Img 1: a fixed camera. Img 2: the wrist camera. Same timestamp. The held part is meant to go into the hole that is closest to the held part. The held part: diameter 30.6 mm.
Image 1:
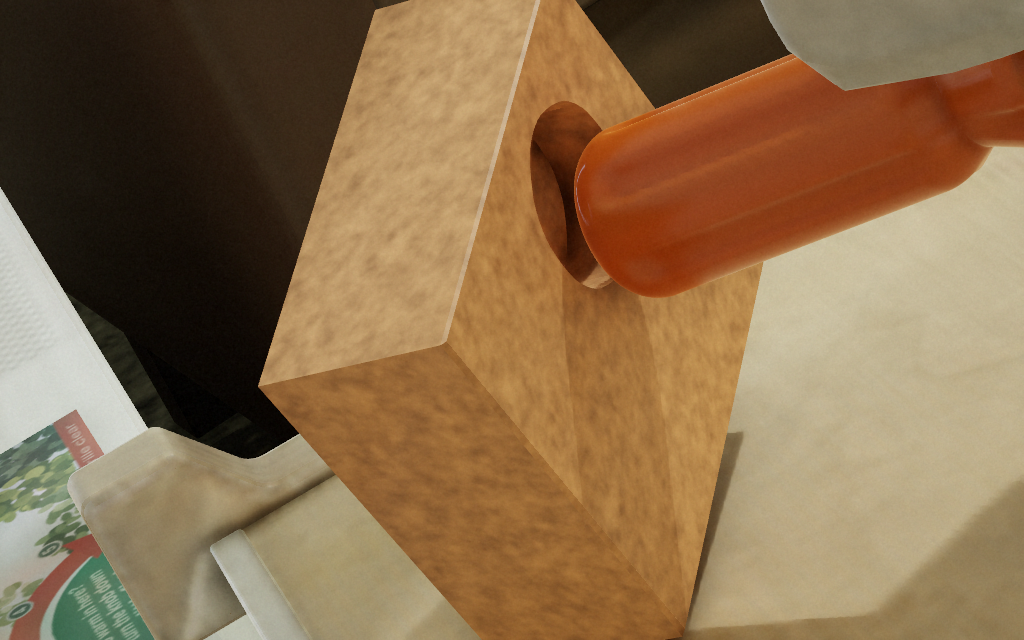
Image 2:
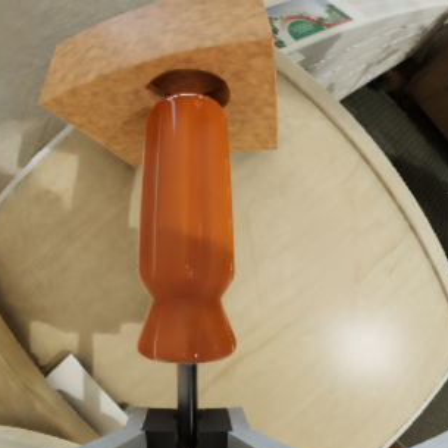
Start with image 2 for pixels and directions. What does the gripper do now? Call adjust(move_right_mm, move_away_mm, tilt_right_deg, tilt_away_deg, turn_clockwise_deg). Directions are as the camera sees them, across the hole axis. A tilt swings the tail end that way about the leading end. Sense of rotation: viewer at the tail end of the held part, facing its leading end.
adjust(0.0, -6.3, 1, 8, 0)
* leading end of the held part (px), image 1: (617, 220)
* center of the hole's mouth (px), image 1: (581, 194)
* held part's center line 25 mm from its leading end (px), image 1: (737, 173)
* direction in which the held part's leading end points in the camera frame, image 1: [-0.77, 0.30, 0.56]
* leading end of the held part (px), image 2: (186, 113)
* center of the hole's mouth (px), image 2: (186, 96)
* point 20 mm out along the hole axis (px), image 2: (187, 140)
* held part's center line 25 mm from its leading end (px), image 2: (186, 166)
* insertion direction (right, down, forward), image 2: [-0.02, -1.00, -0.03]
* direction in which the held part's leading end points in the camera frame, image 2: [-0.01, -0.99, 0.11]
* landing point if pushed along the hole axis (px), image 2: (186, 105)
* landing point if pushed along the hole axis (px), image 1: (596, 225)

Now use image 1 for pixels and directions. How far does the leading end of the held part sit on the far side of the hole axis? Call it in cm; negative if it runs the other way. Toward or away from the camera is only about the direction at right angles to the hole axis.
0.27

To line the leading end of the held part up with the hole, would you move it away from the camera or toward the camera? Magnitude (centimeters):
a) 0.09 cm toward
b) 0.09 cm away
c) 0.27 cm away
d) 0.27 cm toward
d
